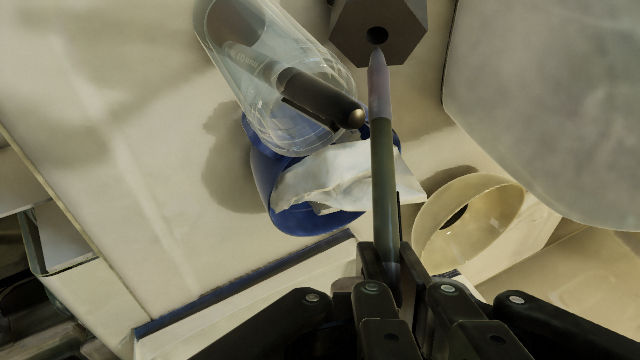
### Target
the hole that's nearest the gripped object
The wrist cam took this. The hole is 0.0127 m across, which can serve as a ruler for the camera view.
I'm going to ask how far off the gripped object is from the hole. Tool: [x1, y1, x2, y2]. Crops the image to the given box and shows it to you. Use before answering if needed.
[310, 0, 450, 140]
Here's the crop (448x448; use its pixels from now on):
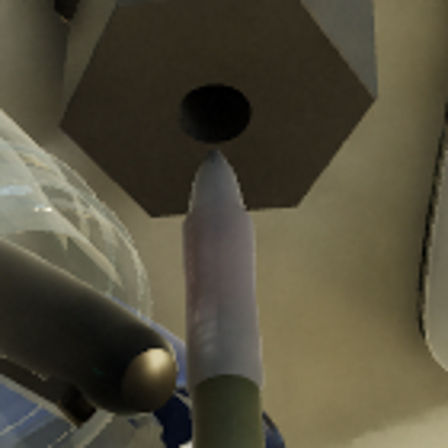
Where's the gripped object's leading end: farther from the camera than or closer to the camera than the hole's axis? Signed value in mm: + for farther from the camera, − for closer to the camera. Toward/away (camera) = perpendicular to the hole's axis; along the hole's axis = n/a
-6.9
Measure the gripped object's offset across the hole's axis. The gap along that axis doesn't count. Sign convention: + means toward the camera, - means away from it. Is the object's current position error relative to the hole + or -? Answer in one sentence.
The error is +.
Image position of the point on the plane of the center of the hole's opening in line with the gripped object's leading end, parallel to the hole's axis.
(216, 81)
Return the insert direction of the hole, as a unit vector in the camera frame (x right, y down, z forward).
[0.09, -0.87, 0.48]
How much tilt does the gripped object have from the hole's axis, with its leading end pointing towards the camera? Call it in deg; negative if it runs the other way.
0
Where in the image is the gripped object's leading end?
(213, 154)
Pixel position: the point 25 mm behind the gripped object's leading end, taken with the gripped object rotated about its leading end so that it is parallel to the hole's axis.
(209, 272)
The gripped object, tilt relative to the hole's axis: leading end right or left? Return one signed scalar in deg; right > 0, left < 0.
-3
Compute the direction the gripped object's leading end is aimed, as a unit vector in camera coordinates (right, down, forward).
[0.03, -0.88, 0.48]
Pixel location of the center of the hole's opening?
(214, 114)
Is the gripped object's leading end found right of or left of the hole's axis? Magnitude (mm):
0.2 mm right
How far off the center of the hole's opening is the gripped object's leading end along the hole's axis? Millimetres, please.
17.1 mm
